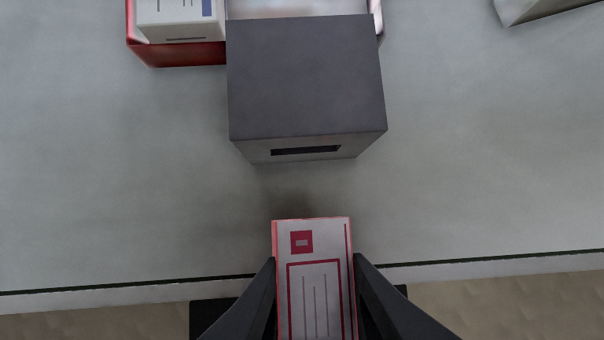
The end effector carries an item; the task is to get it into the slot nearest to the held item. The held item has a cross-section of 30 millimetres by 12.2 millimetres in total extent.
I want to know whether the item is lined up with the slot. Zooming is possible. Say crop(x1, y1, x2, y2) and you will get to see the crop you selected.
crop(160, 0, 500, 340)
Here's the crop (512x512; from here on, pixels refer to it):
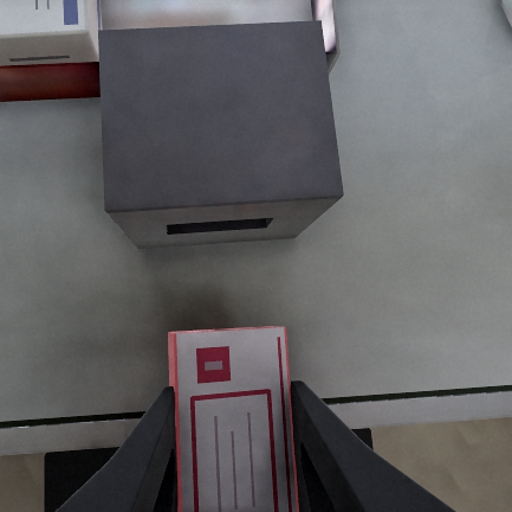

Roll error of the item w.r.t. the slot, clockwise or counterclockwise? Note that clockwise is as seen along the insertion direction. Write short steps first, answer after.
Across its leading end, its midline runs from (170, 332) to (277, 326)
Matched to the slot, that would run from (170, 332) to (280, 326)
So it's rolled about 11° clockwise
Answer: Clockwise

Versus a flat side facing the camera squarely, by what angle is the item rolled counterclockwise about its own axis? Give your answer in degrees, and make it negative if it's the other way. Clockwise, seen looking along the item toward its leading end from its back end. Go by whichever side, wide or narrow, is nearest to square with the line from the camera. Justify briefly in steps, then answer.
Across its leading end, its midline runs from (170, 332) to (277, 326)
Square to the camera, that would run from (170, 332) to (281, 326)
So it's rolled about 15° clockwise
Answer: -15

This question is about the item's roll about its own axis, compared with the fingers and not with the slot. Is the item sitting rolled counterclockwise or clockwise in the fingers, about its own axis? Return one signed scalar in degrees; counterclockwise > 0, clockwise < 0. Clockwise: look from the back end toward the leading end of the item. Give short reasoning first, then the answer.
Across its leading end, its midline runs from (170, 332) to (277, 326)
Square in the fingers, that would run from (170, 332) to (281, 326)
So it's rolled about 15° clockwise
Answer: -15

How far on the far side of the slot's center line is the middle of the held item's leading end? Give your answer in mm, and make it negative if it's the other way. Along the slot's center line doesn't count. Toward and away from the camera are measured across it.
-6.2

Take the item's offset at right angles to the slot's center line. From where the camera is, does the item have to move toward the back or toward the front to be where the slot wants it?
back
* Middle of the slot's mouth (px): (218, 226)
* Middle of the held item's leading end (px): (225, 329)
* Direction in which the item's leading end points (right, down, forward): [-0.05, -0.99, 0.14]
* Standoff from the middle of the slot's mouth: 29.8 mm
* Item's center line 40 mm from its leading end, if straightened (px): (238, 488)
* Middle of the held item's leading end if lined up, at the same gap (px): (226, 328)
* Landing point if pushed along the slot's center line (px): (217, 221)
